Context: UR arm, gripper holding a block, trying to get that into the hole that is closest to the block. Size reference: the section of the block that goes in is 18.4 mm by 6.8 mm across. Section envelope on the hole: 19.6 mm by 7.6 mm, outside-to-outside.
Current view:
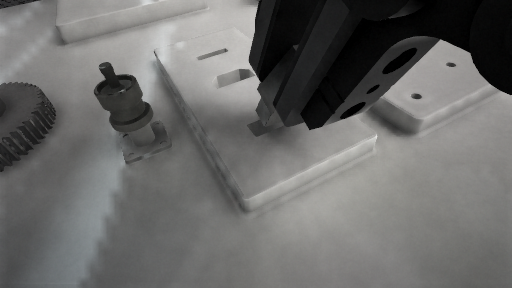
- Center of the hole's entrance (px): (275, 120)
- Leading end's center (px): (283, 111)
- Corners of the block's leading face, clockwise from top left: (255, 110), (300, 98), (309, 113), (264, 127)
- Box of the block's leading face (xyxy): [255, 98, 309, 127]
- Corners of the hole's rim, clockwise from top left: (246, 124), (292, 106), (303, 116), (256, 136)
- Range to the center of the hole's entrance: 9.9 cm
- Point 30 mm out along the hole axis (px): (271, 39)
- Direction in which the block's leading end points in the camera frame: [-0.25, 0.46, 0.85]
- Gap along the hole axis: 5.9 mm
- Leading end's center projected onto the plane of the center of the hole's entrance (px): (283, 125)
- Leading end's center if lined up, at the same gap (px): (274, 107)
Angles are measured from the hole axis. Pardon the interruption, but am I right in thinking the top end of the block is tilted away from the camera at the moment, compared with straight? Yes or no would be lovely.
No
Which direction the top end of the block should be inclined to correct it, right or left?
It should be inclined to the left.
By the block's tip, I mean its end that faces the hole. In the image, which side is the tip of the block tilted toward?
Left
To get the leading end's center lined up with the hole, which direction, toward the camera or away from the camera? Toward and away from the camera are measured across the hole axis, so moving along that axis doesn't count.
Away
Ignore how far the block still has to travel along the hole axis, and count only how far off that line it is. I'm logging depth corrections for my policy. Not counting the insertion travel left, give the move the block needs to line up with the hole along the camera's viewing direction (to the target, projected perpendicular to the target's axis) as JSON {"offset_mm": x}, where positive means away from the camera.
{"offset_mm": 2.6}
